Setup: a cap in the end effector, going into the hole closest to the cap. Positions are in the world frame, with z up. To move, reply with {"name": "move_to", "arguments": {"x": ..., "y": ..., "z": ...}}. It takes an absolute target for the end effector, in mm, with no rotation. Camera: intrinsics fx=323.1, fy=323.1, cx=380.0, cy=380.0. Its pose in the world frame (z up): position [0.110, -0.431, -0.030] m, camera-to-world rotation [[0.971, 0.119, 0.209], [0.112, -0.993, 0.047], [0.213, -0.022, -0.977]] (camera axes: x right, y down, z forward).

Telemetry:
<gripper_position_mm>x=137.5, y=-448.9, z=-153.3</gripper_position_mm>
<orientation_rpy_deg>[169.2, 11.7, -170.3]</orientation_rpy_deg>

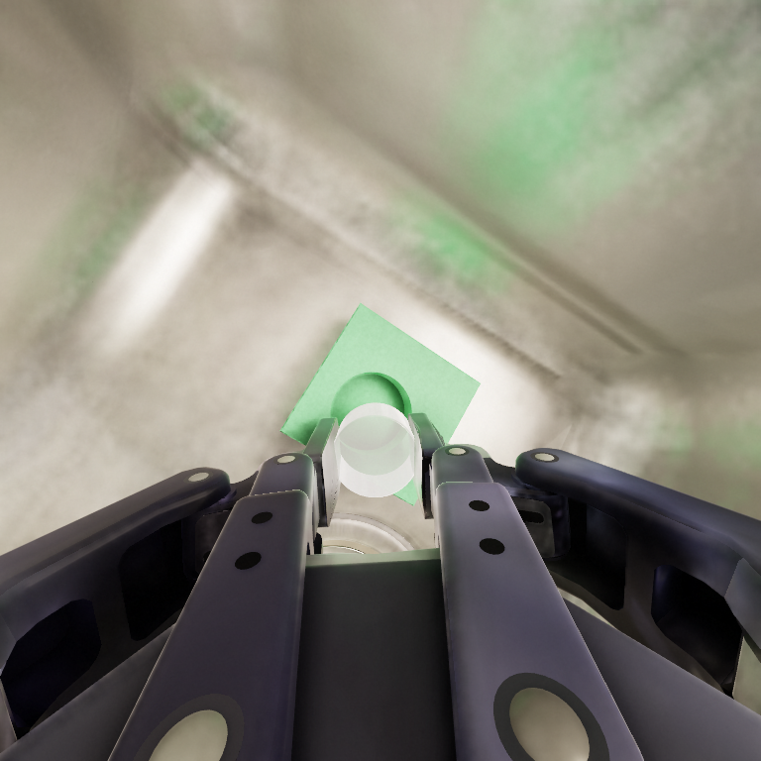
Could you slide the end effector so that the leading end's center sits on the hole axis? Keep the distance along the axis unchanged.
{"name": "move_to", "arguments": {"x": 136.1, "y": -439.2, "z": -153.3}}
